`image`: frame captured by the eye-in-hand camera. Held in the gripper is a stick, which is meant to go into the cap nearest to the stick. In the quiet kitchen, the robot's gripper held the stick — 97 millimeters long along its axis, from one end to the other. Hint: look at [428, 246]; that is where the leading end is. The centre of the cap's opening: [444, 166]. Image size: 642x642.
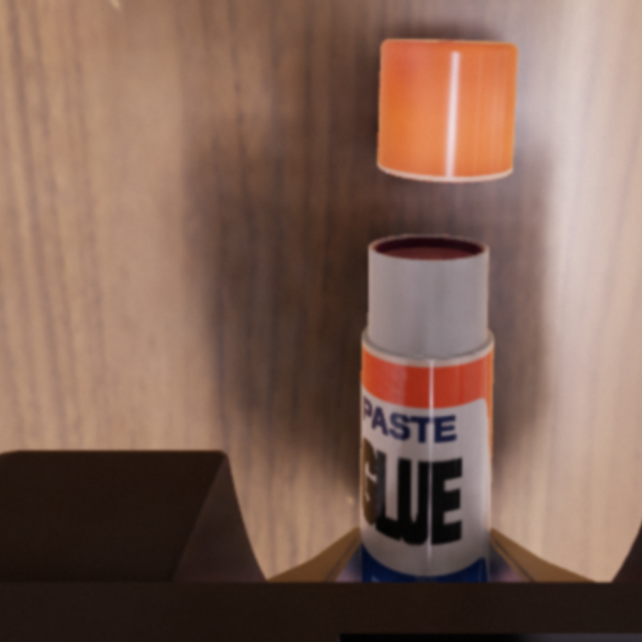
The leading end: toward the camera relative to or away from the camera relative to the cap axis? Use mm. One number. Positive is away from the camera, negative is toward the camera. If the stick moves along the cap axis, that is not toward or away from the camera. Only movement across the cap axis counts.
-4
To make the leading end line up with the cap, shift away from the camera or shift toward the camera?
Away
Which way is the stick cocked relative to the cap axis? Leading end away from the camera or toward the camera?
Away
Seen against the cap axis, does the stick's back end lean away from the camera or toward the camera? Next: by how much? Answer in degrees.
6° toward
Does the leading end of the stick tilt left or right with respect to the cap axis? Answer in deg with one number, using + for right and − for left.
-1
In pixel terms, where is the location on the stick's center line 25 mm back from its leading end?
[427, 367]
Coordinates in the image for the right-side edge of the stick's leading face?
[488, 247]
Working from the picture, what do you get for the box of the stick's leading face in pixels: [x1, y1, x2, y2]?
[368, 233, 488, 260]
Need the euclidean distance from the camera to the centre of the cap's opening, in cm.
13.2 cm
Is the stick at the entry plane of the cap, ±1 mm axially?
No
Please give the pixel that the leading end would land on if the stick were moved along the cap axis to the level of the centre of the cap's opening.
[431, 170]
